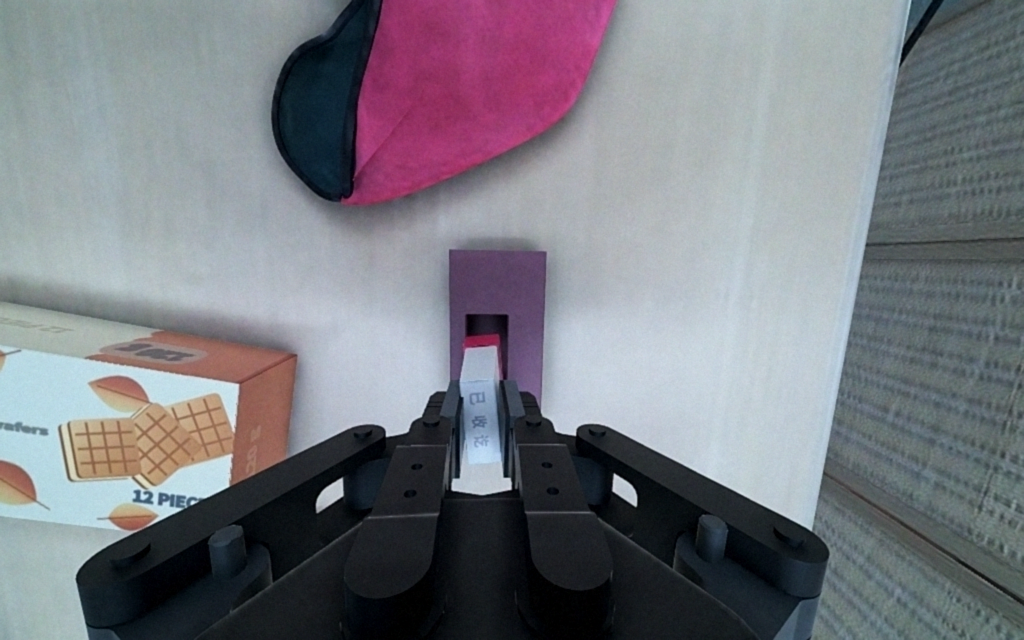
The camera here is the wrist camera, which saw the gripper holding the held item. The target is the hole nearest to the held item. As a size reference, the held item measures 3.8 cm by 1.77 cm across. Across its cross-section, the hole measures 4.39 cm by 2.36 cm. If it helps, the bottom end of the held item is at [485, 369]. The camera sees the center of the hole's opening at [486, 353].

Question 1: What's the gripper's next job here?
Roll the held item 6° clockwise, as seen from its rear end. Move the held item 0.71 cm to the near side. Then guide it straight in.
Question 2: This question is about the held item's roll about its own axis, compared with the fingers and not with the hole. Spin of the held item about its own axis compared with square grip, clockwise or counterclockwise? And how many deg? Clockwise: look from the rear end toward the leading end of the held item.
6° counterclockwise
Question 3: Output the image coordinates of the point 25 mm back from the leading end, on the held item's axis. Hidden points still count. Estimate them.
[484, 385]
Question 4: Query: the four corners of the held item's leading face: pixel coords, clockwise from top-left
[465, 336], [499, 333], [504, 401], [472, 404]
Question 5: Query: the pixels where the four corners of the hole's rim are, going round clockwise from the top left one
[465, 313], [508, 314], [507, 391], [465, 391]
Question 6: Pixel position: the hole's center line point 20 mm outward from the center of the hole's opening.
[486, 363]
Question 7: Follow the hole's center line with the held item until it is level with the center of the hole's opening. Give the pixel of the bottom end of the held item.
[485, 365]
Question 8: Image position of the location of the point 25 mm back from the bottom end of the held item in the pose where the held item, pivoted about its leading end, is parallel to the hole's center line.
[484, 386]
